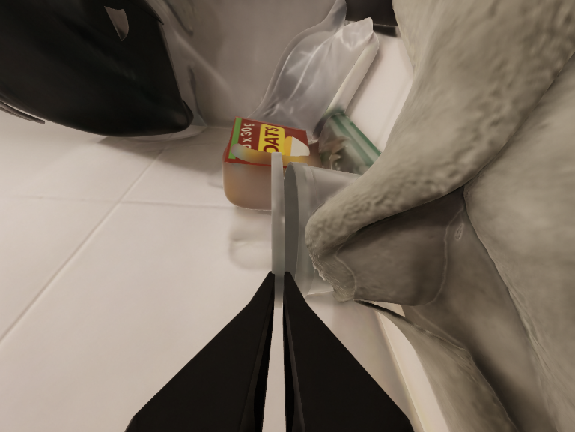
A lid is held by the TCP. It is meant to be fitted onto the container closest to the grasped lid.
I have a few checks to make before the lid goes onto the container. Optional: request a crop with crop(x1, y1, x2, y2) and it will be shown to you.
crop(140, 100, 440, 400)
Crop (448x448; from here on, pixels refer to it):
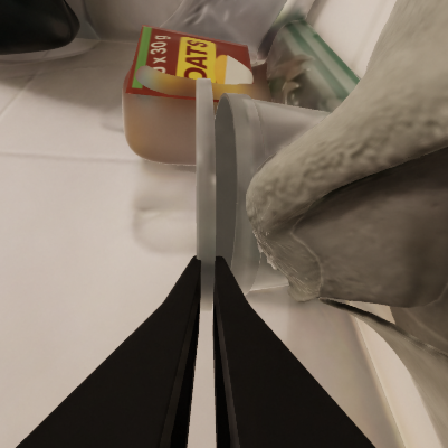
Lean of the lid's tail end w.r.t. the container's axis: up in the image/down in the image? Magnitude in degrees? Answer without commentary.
down, 1 degree
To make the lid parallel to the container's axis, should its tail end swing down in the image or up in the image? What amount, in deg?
up, 1 degree
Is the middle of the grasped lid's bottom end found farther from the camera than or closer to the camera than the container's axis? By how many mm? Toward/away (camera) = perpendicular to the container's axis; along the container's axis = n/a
Hard to tell from this view: somewhere between 19.0 mm closer and 2.0 mm farther. I'd look again from closer, or from another side.
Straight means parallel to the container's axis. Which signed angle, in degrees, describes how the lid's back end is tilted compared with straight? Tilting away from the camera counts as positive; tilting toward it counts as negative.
+3°
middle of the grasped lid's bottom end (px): [208, 192]
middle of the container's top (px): [218, 192]
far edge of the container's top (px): [208, 191]
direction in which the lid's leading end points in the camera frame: [1.00, 0.00, 0.09]
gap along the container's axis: 6.9 mm
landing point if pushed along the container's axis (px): [220, 192]
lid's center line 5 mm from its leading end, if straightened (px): [199, 192]
